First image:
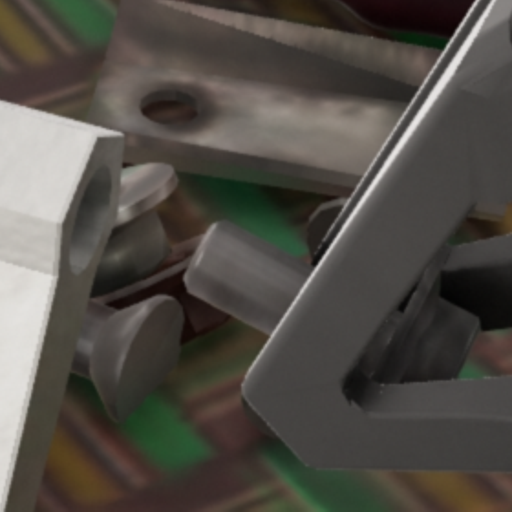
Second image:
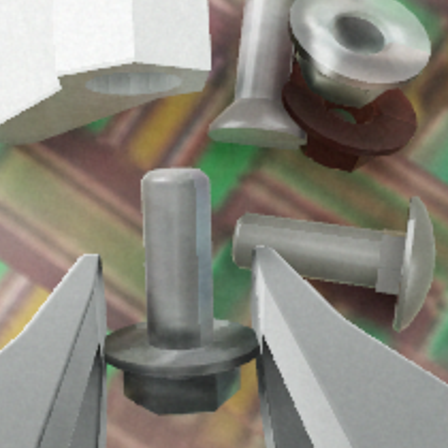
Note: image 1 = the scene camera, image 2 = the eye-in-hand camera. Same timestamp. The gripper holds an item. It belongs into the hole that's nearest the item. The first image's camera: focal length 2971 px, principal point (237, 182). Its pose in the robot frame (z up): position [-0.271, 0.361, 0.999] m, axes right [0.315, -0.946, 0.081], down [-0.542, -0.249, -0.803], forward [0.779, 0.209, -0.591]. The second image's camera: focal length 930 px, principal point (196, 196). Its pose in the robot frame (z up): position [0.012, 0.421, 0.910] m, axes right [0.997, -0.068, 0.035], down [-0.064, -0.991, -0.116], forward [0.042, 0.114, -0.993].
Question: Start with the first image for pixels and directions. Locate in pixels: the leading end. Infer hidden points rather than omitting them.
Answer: (198, 251)

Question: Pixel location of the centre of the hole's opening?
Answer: (90, 219)

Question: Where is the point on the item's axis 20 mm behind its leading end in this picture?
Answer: (338, 325)

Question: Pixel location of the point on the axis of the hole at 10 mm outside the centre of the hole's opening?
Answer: (166, 240)

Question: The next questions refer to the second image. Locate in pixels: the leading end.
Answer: (175, 171)

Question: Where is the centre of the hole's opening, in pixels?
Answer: (133, 83)

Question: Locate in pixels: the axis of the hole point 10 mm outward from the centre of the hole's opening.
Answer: (137, 150)

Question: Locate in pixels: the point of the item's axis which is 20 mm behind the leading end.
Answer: (179, 299)

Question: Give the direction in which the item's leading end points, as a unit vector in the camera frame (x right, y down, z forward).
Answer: [-0.03, -0.99, -0.15]

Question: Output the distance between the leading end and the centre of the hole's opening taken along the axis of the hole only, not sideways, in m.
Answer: 0.013

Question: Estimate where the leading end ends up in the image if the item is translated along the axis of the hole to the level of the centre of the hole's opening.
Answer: (170, 89)

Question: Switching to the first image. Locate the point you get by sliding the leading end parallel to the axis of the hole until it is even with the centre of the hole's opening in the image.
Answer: (104, 225)

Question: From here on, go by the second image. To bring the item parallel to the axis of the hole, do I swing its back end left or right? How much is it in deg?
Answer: 1° right

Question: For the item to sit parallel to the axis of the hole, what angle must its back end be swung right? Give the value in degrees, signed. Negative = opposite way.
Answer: 1

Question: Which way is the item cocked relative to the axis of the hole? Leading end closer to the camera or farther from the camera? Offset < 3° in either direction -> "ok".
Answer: closer

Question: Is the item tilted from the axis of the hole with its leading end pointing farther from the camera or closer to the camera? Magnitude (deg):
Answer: 15° closer

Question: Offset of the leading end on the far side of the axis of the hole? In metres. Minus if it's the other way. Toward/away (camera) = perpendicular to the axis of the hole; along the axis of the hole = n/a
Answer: 0.005

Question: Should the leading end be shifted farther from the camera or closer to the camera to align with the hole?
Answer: closer

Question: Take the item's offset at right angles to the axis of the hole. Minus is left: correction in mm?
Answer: -5 mm

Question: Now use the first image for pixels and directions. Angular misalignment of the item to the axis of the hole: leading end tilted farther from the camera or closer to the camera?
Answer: closer

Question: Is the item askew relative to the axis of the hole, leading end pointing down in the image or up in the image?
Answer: up

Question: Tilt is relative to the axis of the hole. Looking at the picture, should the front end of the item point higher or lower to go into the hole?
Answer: lower
